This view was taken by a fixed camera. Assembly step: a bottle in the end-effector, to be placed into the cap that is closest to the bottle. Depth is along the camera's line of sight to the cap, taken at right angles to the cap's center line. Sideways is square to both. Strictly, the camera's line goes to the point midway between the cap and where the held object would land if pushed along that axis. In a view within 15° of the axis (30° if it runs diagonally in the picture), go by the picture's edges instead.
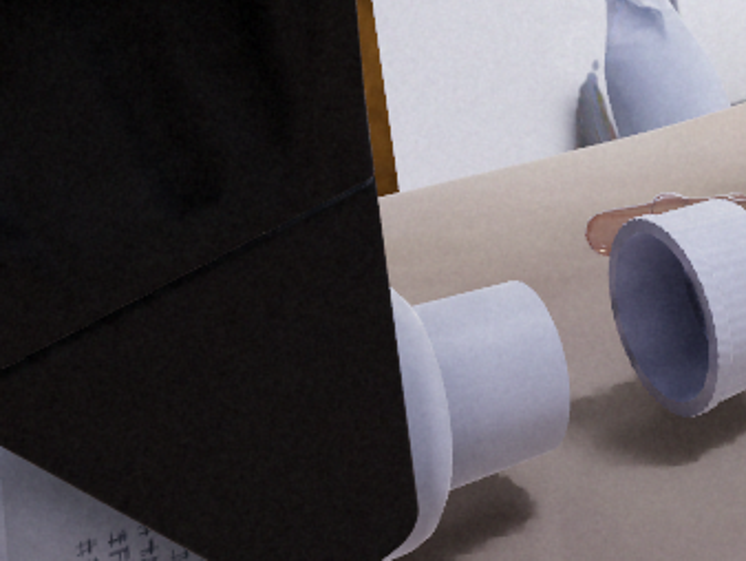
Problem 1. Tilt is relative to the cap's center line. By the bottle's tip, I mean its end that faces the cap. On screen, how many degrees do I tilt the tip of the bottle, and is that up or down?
3°, up

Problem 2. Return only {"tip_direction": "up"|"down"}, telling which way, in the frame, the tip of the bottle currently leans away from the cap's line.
{"tip_direction": "down"}

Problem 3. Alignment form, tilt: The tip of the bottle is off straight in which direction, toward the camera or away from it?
The tip is off straight by 4° away from the camera.

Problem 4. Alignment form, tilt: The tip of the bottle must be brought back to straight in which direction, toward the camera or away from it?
The tip must be brought back 4° toward the camera.

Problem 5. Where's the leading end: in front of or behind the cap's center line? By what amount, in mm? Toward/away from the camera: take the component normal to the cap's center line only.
behind, 0.1 mm

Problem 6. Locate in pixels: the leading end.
[528, 365]

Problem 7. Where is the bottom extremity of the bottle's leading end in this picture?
[549, 452]

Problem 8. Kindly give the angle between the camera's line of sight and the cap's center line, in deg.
62°

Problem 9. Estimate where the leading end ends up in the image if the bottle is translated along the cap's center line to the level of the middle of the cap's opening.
[658, 317]
